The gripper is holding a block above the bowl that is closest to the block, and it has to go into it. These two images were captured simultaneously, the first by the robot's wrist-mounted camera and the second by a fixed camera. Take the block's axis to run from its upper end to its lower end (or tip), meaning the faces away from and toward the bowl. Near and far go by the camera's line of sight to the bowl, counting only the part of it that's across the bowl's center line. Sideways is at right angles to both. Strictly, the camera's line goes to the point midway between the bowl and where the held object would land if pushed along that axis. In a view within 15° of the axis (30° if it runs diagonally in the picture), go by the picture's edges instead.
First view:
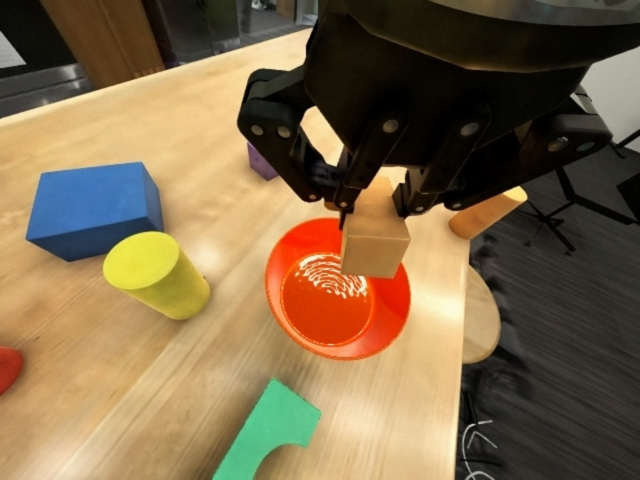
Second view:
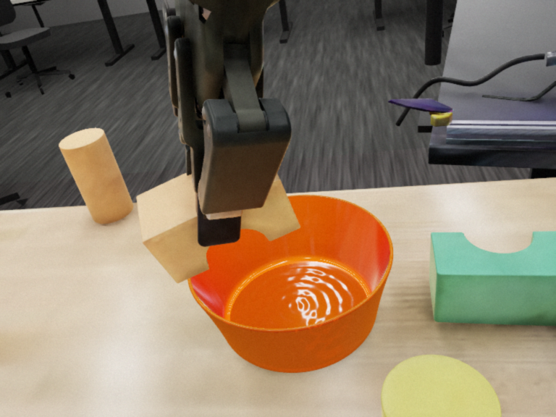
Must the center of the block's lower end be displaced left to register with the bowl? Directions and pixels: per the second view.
No
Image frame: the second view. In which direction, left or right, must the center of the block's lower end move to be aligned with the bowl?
Right
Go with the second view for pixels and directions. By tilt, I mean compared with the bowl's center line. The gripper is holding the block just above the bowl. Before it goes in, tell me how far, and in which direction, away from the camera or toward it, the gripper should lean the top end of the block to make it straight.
10 degrees, away from the camera
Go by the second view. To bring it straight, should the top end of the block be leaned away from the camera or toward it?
Lean it 10 degrees away from the camera.
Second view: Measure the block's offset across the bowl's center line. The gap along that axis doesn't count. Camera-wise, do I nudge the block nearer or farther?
nearer
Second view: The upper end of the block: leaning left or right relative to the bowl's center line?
Left
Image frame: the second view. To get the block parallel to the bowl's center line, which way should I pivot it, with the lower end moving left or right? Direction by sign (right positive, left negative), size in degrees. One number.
-10
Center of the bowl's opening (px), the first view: [341, 275]
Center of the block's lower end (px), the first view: [362, 240]
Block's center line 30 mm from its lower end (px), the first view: [369, 211]
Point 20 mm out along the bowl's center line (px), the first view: [348, 264]
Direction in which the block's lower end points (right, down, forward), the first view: [-0.03, 0.71, 0.70]
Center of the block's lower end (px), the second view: [231, 233]
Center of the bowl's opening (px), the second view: [288, 251]
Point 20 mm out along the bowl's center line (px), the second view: [283, 224]
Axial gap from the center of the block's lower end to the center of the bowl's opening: 13.5 mm
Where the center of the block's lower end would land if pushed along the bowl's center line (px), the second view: [236, 251]
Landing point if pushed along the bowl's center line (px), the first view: [357, 248]
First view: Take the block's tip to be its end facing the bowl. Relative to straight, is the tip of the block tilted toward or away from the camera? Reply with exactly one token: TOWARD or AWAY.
TOWARD
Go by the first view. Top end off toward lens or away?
away
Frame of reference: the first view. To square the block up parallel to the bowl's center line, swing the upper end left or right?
Right
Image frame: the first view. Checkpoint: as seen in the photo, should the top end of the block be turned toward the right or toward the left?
right
